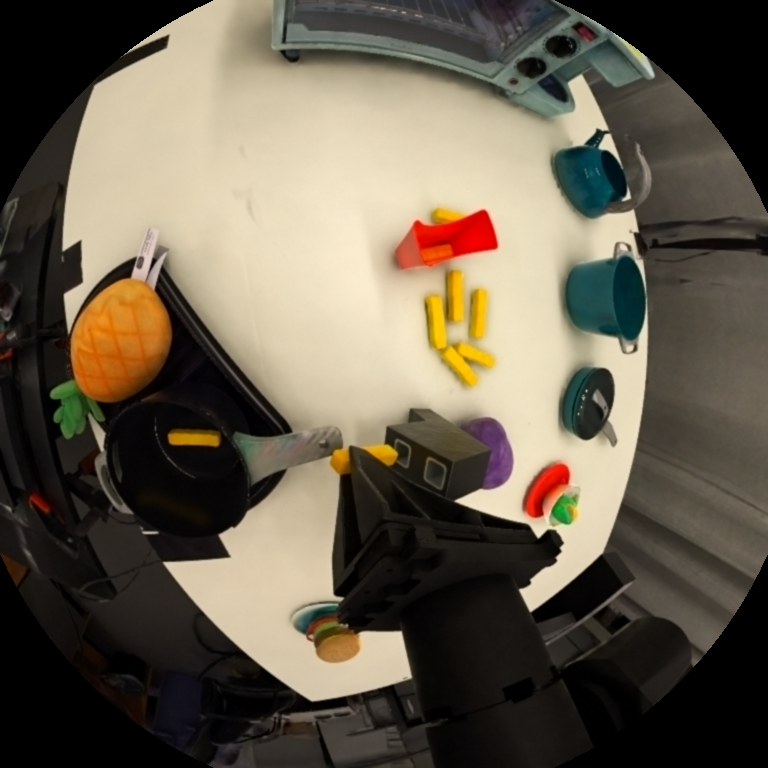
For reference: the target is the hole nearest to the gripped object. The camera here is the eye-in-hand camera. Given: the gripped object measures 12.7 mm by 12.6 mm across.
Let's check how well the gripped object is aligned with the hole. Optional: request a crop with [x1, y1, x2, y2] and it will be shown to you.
[340, 400, 440, 500]
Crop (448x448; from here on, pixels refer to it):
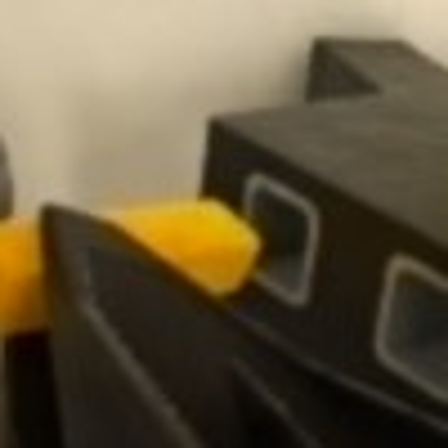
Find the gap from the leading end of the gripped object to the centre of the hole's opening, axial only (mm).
9.4 mm
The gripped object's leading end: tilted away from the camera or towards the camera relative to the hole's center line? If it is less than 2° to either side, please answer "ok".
Away
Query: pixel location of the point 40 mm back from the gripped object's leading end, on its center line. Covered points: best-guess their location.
(50,273)
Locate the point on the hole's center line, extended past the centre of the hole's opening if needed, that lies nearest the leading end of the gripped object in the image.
(232,248)
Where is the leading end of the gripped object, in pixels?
(233,245)
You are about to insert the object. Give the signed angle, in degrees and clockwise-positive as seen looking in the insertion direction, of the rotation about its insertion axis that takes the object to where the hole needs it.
-15°
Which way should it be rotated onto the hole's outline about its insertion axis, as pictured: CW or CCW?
CCW
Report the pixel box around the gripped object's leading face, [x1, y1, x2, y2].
[198, 200, 269, 291]
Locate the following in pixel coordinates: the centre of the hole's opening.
(276,239)
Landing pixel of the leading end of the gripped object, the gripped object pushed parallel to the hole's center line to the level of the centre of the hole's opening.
(277,236)
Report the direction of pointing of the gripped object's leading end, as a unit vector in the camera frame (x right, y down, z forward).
[0.67, 0.08, 0.74]
